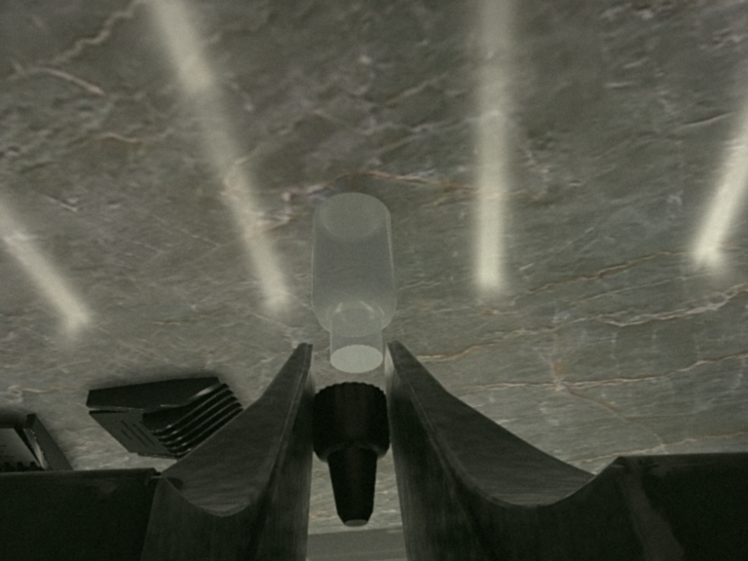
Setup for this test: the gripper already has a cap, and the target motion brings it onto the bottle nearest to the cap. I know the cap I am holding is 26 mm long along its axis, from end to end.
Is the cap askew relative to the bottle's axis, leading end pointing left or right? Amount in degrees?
1° left
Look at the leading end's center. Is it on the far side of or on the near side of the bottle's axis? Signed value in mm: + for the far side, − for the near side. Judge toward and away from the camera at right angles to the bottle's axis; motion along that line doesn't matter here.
-3.4
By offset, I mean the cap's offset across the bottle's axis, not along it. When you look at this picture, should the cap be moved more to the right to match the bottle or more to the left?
right
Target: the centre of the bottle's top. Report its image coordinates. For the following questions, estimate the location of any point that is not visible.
(356, 359)
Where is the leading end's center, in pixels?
(349, 398)
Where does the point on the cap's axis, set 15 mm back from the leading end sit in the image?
(352, 468)
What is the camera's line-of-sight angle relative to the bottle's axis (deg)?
58
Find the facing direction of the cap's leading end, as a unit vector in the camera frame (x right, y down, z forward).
[-0.07, -0.81, 0.59]
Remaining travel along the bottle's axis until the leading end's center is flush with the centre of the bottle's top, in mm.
11.5 mm
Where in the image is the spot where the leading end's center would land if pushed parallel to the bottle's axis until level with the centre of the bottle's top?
(348, 351)
